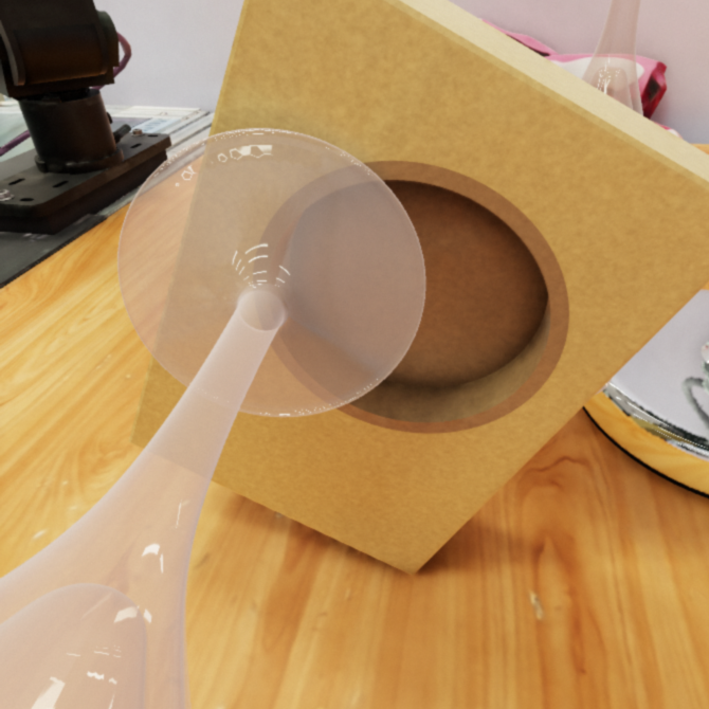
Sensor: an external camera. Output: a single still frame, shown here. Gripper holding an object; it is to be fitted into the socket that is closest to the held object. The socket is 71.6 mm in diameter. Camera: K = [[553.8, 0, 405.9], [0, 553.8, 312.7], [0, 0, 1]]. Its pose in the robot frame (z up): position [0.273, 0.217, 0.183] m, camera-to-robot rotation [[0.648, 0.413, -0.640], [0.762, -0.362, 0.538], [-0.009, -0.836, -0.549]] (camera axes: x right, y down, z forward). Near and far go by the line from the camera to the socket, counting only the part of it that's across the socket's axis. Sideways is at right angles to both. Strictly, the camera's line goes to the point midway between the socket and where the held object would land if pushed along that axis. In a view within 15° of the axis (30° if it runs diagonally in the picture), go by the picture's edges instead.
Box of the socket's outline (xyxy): [268, 179, 550, 422]
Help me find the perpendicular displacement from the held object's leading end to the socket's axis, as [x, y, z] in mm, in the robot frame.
[22.2, 17.8, -12.2]
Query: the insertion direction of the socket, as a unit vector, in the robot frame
[-0.63, 0.78, 0.00]
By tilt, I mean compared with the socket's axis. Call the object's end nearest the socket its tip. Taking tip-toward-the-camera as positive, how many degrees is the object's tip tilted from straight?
-16 degrees
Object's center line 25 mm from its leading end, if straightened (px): (227, 348)
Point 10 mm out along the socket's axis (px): (395, 340)
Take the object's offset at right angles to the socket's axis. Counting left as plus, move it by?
-31 mm
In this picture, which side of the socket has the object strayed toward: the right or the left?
It has strayed toward the left.
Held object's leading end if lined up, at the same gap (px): (396, 339)
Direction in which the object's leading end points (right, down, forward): [-0.03, -0.38, 0.92]
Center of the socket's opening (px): (403, 317)
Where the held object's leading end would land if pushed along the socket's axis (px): (290, 265)
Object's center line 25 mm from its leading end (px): (252, 328)
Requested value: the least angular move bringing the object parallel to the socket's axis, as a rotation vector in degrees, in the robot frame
[8, 7, -13]
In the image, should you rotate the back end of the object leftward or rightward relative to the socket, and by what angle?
Leftward, 6°
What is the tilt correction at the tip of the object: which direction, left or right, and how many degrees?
Right, 6°
